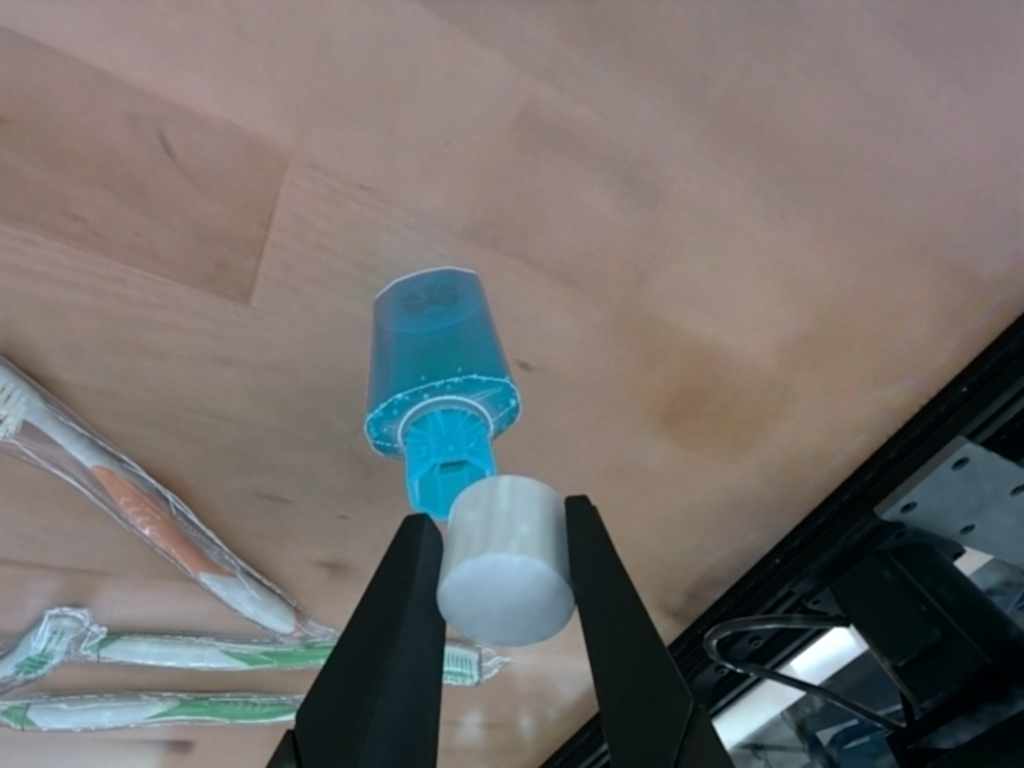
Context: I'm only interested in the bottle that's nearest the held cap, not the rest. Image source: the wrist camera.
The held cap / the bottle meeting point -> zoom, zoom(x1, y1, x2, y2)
zoom(350, 420, 660, 730)
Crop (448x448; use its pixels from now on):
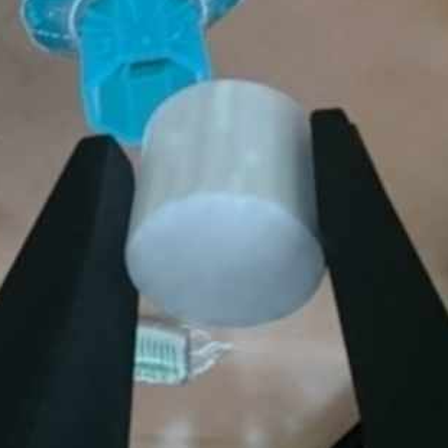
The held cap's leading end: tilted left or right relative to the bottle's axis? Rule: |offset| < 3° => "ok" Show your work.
Leading end at [232, 147]
10 mm back along its center line: [228, 208]
If it were straight, that would be at [247, 213]
The difference has a component of 17.9 px left
At about 8.45 px/mm, that's 17.9 / 8.45 = 2.1 mm
Its rear end leans asin(2.1 / 10) = 12° that way, so its leading end points right
So: Right
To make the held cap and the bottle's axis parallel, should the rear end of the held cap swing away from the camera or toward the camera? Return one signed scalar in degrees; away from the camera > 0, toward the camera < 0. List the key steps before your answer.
If it were straight, the held cap would be seen about 50° from end-on
It's seen about 44° from end-on
Its rear end leans 50 - 44 = 6° toward the camera, so its leading end points away from the camera
So: 6
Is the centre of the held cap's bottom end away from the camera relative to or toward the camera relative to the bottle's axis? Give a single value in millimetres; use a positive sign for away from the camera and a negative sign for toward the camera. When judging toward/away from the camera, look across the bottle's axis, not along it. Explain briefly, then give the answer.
Leading end at [232, 147], bottle at [149, 98]
Gap along the axis ≈ 7.3 mm
Pushed straight on, it lands at [223, 106]
Its miss has a component of 22.6 px away from the camera
Scale that way ≈ 5.19 px/mm
Offset = 22.6 / 5.19 = 4.4 mm
So: 4.4
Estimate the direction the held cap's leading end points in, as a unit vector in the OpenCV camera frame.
[0.04, -0.49, 0.87]
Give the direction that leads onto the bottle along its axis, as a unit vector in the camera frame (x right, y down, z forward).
[-0.18, -0.56, 0.81]
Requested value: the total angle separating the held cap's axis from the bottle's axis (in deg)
14°
